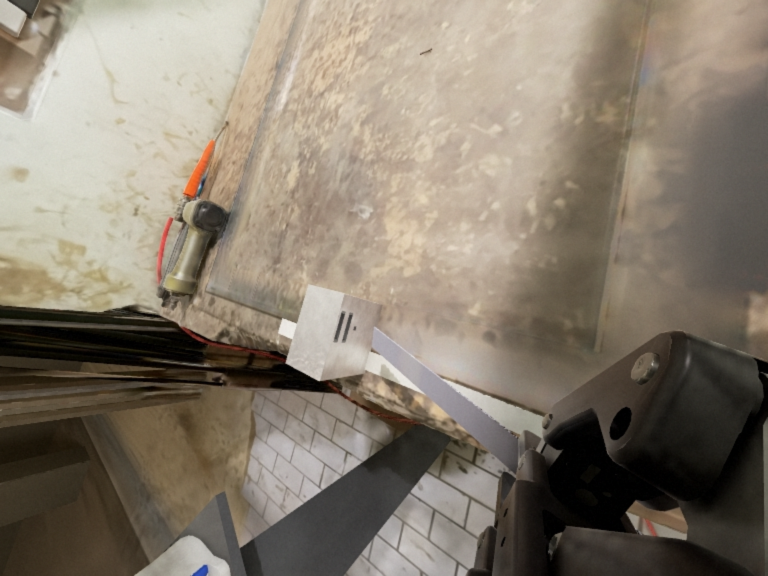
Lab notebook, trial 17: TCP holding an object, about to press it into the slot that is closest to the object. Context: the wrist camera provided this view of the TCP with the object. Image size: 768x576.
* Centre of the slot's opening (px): [347, 327]
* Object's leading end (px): [373, 336]
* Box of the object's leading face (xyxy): [371, 326, 374, 346]
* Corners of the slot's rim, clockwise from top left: [349, 314], [352, 315], [345, 340], [342, 340]
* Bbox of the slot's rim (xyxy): [342, 314, 352, 340]
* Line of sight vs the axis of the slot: 53°
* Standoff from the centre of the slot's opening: 29.0 mm
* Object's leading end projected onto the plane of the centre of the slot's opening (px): [347, 328]
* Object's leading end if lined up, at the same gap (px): [373, 336]

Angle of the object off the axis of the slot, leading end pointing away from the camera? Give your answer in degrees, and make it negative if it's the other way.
13

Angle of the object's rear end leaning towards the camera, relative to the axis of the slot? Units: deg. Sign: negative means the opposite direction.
13

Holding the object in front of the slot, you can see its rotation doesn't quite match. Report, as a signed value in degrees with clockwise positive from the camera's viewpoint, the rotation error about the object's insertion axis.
-24 degrees

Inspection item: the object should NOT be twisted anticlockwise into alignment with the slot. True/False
True

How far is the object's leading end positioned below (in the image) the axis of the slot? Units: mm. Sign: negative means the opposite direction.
0.4

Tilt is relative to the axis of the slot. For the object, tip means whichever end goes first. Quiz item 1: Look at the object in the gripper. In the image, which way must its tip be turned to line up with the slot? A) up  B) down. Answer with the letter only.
B

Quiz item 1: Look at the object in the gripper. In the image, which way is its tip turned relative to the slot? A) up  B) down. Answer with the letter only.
A

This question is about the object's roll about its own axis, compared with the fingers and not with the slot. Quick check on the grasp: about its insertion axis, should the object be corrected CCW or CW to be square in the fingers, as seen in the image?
CW

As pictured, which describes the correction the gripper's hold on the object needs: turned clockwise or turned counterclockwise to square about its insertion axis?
It needs to be turned clockwise.
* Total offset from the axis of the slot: 0.4 mm
